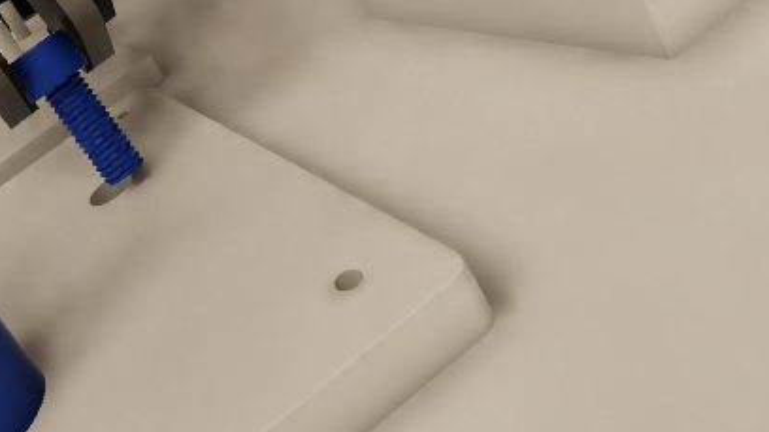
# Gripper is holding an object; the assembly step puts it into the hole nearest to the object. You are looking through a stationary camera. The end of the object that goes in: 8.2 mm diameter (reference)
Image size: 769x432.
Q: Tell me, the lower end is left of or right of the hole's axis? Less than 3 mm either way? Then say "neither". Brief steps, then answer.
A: Lower end at [125, 172], hole at [110, 188]
Gap along the axis ≈ 2.4 mm
Pushed straight in, it lands at [132, 183]
Its miss has a component of 21.8 px right
Scale that way ≈ 5.41 px/mm
Offset = 21.8 / 5.41 = 4.0 mm
Answer: Right
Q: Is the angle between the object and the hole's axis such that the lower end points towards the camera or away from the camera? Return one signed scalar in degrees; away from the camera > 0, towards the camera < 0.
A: -13
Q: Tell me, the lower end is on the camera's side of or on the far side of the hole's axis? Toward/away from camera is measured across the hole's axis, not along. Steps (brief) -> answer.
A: Lower end at [125, 172], hole at [110, 188]
Gap along the axis ≈ 2.4 mm
Pushed straight in, it lands at [132, 183]
Its miss has a component of 8.3 px towards the camera
Scale that way ≈ 2.18 px/mm
Offset = 8.3 / 2.18 = 3.8 mm
Answer: Camera's side
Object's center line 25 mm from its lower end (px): [44, 61]
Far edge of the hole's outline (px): [105, 180]
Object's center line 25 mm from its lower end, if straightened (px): [50, 61]
